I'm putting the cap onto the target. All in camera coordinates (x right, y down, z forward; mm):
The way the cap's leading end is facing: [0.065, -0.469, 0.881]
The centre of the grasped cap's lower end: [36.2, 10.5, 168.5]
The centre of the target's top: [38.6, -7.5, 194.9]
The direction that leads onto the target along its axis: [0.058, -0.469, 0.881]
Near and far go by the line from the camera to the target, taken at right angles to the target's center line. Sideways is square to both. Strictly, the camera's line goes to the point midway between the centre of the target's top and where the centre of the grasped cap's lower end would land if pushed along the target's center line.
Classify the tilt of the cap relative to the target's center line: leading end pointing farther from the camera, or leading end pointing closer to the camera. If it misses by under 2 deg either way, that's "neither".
neither

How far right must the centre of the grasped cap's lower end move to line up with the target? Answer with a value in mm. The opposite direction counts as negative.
1.6

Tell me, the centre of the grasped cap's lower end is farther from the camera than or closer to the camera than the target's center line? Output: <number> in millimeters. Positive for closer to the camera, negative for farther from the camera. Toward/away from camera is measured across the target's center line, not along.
-3.1
